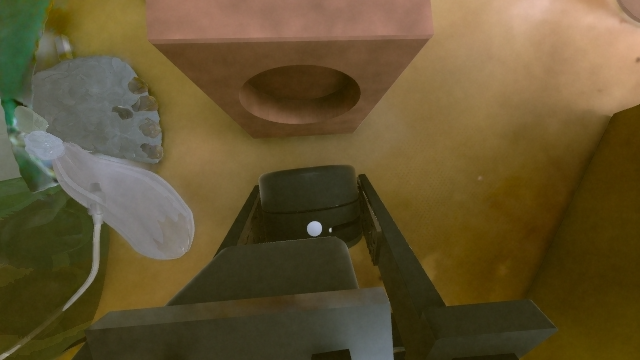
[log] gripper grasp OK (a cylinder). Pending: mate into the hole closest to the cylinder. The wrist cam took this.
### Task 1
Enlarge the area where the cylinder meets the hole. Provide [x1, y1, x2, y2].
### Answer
[110, 0, 440, 330]
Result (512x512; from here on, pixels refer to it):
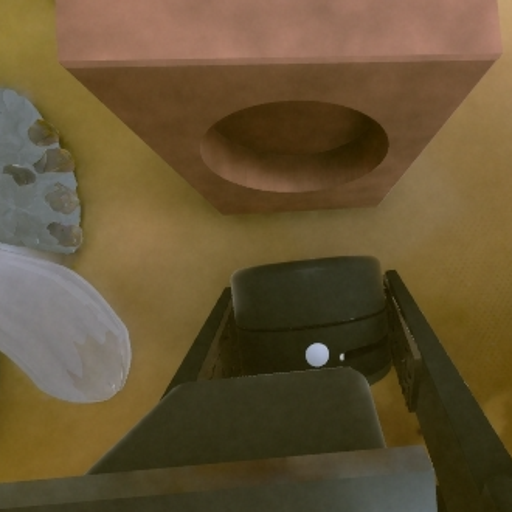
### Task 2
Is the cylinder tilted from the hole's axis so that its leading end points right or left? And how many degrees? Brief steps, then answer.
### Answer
Leading end at (305, 262)
30 mm back along its center line: (314, 340)
If it were straight, that would be at (311, 342)
The difference has a component of 3.3 px right
At about 2.65 px/mm, that's 3.3 / 2.65 = 1.2 mm
Its tail end leans asin(1.2 / 30) = 2° that way, so its leading end points left
Answer: left, 2°
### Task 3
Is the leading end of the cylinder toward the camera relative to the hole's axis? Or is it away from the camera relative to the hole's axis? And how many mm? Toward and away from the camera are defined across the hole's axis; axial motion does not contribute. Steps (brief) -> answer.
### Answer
Leading end at (305, 262), hole at (297, 160)
Gap along the axis ≈ 30.0 mm
Pushed straight in, it lands at (300, 184)
Its miss has a component of 24.1 px away from the camera
Scale that way ≈ 1.2 px/mm
Offset = 24.1 / 1.2 = 20.1 mm
Answer: away, 20.1 mm
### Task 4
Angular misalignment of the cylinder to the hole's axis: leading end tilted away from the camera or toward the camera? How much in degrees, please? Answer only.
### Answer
toward, 4°
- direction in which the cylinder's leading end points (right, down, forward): [-0.11, -0.99, -0.03]
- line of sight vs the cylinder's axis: 88°
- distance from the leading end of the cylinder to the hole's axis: 20.2 mm
